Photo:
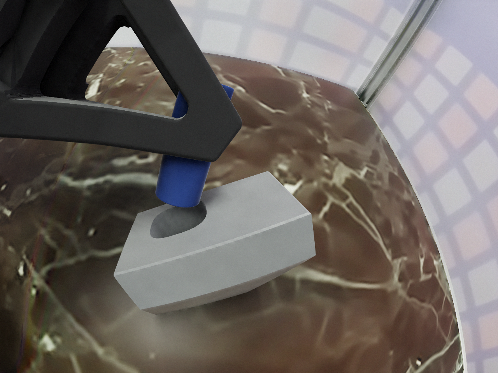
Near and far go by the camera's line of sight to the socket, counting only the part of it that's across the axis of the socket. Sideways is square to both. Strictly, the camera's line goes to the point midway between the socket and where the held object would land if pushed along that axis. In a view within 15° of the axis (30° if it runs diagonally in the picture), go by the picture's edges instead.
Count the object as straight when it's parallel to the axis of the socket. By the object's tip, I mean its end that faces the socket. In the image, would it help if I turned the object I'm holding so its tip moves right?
Yes
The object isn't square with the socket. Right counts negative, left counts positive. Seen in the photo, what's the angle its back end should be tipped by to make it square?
31°
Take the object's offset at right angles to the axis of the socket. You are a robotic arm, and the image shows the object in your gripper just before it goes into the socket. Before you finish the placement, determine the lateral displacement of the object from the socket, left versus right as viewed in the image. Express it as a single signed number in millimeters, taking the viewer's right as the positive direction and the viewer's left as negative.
+3 mm
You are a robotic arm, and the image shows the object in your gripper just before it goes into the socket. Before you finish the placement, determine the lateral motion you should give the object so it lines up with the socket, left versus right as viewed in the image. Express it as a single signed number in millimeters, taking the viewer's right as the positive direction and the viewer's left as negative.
-3 mm
